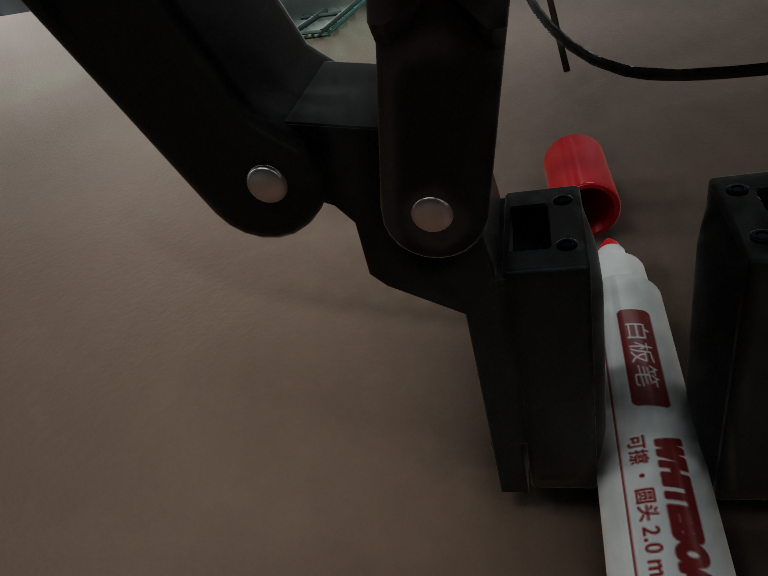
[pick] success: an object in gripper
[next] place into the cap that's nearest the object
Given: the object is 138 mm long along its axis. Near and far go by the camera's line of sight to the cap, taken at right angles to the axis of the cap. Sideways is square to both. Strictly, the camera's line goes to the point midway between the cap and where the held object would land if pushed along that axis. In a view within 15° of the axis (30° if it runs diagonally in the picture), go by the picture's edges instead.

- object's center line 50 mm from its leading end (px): [636, 394]
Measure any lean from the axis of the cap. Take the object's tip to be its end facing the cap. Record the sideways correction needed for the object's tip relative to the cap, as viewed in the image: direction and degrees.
Left, 3°
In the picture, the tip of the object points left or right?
right
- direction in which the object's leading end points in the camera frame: [0.18, -0.61, 0.77]
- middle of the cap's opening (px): [587, 211]
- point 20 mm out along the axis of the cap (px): [599, 257]
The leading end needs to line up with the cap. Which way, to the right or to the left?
left
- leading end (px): [608, 240]
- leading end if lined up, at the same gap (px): [593, 236]
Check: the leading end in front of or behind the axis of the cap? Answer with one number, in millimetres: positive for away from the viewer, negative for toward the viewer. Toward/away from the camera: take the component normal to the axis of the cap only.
2
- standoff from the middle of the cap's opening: 11 mm
